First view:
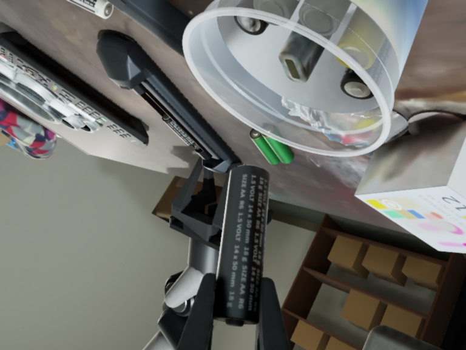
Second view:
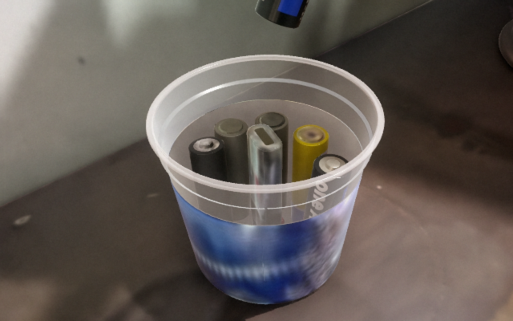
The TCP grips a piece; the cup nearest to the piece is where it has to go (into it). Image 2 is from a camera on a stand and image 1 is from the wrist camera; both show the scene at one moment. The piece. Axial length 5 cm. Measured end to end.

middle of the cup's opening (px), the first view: (278, 96)
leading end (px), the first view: (250, 173)
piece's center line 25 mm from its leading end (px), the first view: (242, 242)
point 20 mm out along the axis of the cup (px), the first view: (254, 141)
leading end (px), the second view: (276, 20)
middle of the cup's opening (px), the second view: (264, 108)
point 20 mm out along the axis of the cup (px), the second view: (262, 55)
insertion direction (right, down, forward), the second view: [0.03, 0.76, 0.65]
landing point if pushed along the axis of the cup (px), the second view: (276, 107)
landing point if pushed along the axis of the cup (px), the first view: (289, 100)

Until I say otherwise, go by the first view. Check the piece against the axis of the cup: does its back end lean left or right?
right

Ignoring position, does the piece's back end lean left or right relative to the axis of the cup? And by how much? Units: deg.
20° right

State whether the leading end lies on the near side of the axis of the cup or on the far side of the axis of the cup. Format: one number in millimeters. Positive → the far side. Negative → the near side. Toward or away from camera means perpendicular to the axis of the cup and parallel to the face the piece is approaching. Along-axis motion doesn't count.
-1.1

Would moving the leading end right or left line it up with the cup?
left

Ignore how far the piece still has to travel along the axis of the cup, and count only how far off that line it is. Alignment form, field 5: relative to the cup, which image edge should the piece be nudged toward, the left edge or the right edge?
Left edge

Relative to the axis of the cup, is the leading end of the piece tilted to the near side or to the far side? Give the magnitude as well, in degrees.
13° to the far side

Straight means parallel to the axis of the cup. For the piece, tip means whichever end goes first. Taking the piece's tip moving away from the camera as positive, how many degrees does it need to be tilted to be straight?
-13°

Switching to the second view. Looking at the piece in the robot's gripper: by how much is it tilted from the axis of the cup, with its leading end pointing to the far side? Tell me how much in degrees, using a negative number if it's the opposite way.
-10

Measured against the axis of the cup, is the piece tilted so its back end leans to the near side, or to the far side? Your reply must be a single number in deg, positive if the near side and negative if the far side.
-10
